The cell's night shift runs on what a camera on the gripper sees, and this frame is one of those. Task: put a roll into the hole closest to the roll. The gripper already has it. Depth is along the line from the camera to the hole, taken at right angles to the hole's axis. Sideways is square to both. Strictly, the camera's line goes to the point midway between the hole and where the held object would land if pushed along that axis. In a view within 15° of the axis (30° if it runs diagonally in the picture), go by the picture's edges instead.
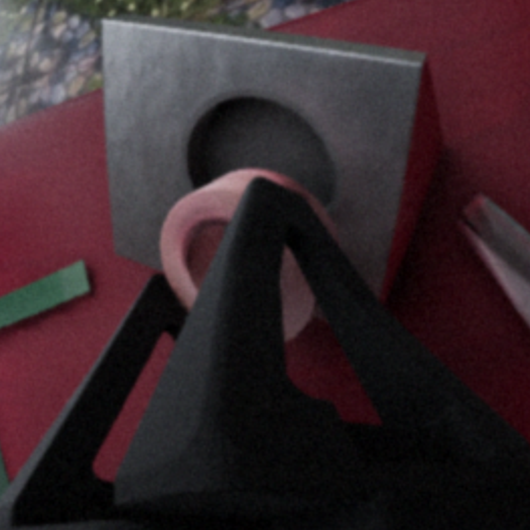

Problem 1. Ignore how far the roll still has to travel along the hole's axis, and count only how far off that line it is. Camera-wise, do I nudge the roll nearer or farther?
nearer
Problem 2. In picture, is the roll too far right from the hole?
Yes
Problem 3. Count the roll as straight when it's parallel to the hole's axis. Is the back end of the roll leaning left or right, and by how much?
Left, 8°
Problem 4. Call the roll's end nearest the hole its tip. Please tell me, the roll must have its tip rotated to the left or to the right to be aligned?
To the left.
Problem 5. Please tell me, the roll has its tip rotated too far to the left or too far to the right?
Too far to the right.
